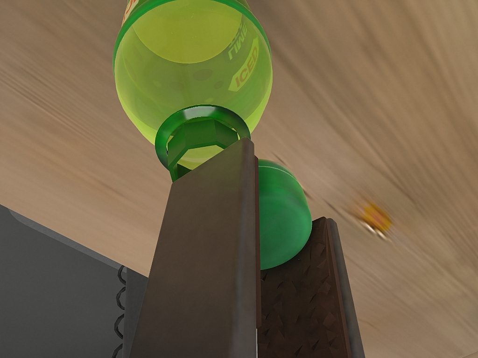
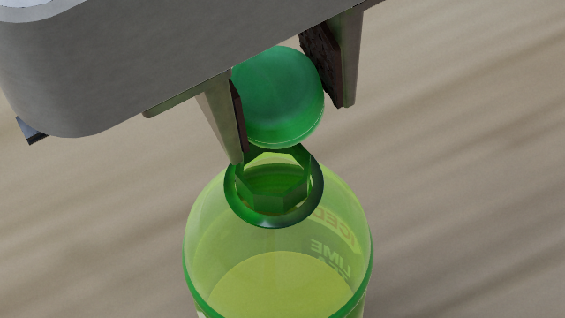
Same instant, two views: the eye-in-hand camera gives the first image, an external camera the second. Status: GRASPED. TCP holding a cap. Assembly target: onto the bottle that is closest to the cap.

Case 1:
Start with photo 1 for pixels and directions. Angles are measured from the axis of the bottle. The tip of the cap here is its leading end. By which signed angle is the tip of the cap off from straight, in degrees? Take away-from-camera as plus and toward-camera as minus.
+7°
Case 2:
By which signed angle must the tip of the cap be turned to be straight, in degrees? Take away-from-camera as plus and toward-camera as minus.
-7°
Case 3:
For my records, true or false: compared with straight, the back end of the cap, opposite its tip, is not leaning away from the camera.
True
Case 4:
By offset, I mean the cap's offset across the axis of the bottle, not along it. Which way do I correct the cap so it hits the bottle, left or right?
left
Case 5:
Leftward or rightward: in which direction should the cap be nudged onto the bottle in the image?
Leftward
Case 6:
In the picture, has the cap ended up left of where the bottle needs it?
No
